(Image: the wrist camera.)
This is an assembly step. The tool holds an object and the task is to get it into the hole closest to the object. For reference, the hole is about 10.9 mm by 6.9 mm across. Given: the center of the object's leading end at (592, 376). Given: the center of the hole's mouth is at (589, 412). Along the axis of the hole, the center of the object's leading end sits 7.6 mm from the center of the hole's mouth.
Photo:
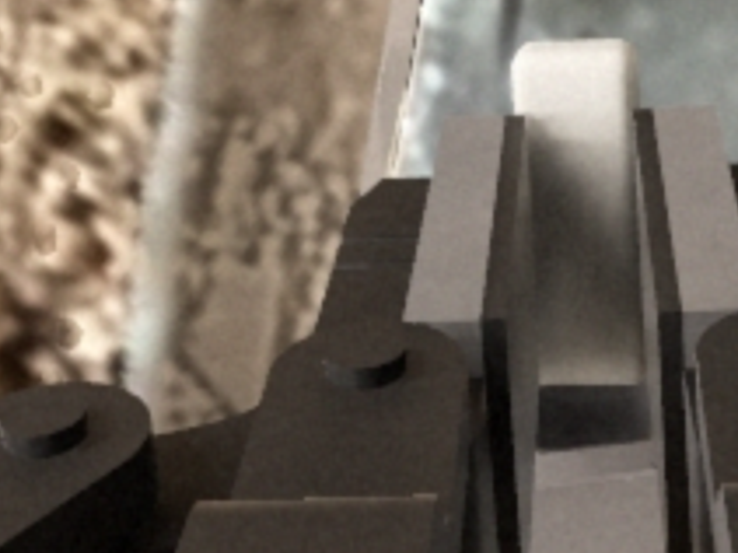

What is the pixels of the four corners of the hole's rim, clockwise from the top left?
(522, 389), (645, 374), (658, 436), (531, 452)

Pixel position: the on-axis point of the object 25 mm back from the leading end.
(575, 80)

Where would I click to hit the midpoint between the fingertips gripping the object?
(585, 258)

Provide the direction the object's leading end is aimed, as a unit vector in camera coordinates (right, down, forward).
[0.06, 0.99, 0.10]

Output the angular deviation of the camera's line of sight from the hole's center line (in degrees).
40°

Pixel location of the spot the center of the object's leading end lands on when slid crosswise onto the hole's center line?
(586, 351)

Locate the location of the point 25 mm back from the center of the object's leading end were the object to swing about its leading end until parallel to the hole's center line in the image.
(580, 150)

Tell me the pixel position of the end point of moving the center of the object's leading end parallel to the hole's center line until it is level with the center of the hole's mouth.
(595, 437)

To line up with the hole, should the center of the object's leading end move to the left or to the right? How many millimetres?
left, 0.4 mm

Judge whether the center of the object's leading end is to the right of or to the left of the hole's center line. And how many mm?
right, 0.4 mm

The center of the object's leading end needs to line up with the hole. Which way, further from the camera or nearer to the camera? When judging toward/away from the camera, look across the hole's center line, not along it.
further

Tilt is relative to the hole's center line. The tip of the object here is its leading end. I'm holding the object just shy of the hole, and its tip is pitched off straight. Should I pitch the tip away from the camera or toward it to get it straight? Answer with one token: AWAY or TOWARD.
AWAY

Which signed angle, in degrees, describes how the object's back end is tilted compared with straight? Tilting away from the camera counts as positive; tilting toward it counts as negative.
+27°

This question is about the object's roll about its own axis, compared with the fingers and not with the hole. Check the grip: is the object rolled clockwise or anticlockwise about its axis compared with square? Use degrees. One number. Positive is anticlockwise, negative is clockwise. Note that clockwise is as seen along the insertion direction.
-6

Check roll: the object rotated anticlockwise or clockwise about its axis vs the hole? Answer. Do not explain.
clockwise

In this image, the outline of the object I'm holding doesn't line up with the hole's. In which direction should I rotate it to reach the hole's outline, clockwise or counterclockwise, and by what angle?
Counterclockwise, 12°.

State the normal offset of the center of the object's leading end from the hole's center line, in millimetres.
2.7 mm
